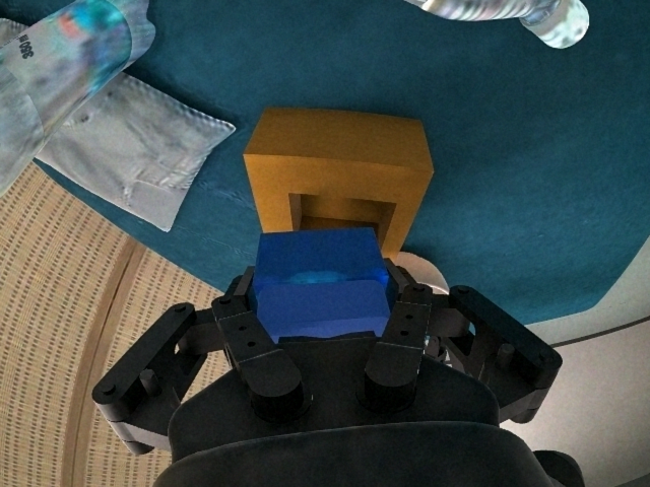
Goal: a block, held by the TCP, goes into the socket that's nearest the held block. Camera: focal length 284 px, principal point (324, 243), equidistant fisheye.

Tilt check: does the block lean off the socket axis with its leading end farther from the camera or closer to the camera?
Farther
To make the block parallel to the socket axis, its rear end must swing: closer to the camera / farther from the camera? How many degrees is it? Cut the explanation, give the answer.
Farther, 19°
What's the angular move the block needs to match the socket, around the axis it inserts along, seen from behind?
2 degrees clockwise
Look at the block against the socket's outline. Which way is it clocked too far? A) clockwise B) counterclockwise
B
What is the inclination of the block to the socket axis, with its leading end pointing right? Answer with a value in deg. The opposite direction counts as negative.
-9
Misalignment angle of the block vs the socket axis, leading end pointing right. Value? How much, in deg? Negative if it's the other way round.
-9
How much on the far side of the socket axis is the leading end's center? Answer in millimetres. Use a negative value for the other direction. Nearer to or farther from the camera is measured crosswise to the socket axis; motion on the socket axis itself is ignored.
-4.9
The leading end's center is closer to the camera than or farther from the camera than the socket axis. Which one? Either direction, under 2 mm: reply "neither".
Closer
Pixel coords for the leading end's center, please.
(318, 271)
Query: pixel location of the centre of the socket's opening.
(339, 229)
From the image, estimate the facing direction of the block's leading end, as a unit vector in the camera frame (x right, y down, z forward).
[-0.07, -0.64, 0.77]
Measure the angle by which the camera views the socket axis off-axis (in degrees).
55°
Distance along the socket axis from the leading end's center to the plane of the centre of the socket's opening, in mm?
36.4 mm
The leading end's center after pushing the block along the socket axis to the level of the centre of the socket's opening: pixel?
(324, 223)
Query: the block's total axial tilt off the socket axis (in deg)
21°
